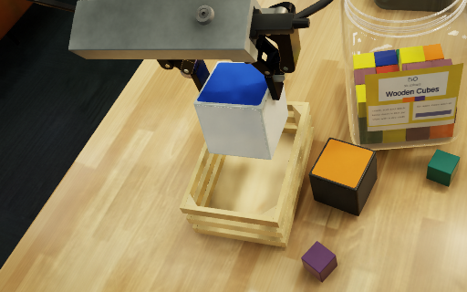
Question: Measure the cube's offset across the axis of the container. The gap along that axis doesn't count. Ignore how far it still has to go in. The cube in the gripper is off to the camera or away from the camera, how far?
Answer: Away from the camera, 7.6 mm.
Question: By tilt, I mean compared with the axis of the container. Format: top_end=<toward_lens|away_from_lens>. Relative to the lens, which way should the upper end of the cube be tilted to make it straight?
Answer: top_end=toward_lens
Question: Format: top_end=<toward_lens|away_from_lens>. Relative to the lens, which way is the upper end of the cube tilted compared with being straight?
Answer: top_end=away_from_lens
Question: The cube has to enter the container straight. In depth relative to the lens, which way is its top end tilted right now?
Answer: Away from the lens
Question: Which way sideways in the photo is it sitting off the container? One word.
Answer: right
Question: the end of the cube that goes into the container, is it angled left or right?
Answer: left
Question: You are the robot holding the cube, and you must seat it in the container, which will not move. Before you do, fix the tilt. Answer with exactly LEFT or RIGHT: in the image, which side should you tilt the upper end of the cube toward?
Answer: LEFT
